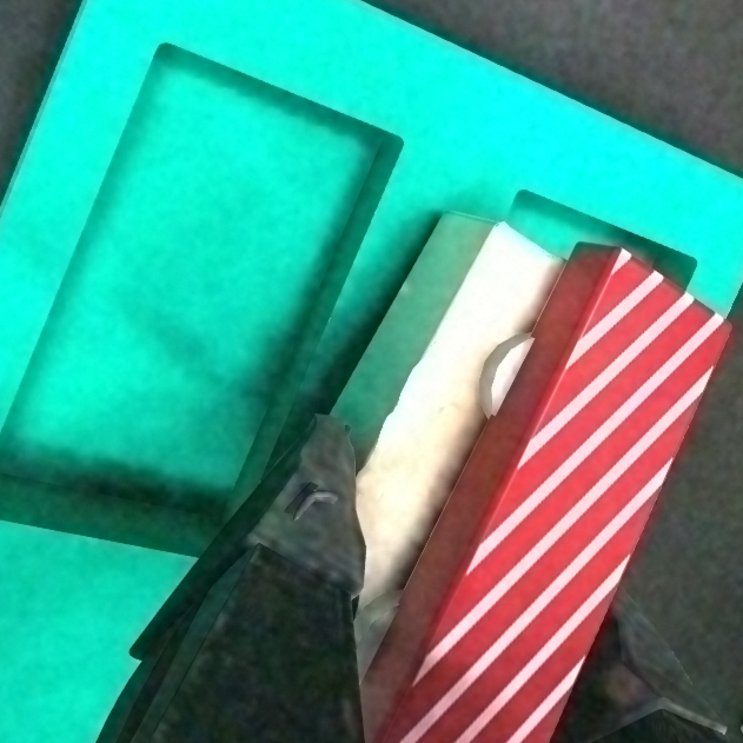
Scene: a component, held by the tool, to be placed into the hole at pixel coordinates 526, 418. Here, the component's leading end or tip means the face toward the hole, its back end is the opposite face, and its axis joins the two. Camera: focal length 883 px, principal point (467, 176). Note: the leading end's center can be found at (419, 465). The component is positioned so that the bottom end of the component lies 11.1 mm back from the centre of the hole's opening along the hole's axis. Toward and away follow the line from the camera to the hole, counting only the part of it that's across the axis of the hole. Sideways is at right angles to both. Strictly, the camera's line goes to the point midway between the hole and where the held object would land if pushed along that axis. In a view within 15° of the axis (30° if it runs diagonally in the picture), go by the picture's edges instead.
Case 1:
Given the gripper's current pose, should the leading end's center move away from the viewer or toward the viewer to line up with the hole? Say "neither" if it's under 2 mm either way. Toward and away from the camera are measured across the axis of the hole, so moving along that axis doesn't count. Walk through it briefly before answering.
Leading end at (419, 465), hole at (526, 418)
Gap along the axis ≈ 11.1 mm
Pushed straight in, it lands at (402, 431)
Its miss has a component of 62.9 px toward the viewer
Scale that way ≈ 5.11 px/mm
Offset = 62.9 / 5.11 = 12.3 mm
=> away

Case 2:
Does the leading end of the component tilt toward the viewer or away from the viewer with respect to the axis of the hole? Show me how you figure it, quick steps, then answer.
If it were straight, the component would be seen about 33° from end-on
It's seen about 28° from end-on
Its back end leans 33 - 28 = 5° toward the viewer, so its leading end points away from the viewer
=> away

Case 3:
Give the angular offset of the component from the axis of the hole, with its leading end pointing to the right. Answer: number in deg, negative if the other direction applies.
-12

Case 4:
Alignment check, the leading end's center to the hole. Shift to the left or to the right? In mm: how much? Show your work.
Leading end at (419, 465), hole at (526, 418)
Gap along the axis ≈ 11.1 mm
Pushed straight in, it lands at (402, 431)
Its miss has a component of 110.9 px to the left
Scale that way ≈ 6.02 px/mm
Offset = 110.9 / 6.02 = 18.4 mm
=> 18.4 mm right

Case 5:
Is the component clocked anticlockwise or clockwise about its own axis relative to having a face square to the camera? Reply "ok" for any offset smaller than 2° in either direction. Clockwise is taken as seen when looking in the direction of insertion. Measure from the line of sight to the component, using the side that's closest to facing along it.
anticlockwise

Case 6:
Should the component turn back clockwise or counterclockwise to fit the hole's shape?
counterclockwise

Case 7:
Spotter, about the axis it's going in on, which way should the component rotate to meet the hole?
Counterclockwise
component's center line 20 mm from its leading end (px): (477, 510)
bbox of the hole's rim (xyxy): [343, 186, 699, 624]
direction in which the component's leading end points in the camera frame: [-0.43, 0.00, 0.90]
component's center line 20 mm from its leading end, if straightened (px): (459, 542)
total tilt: 13°
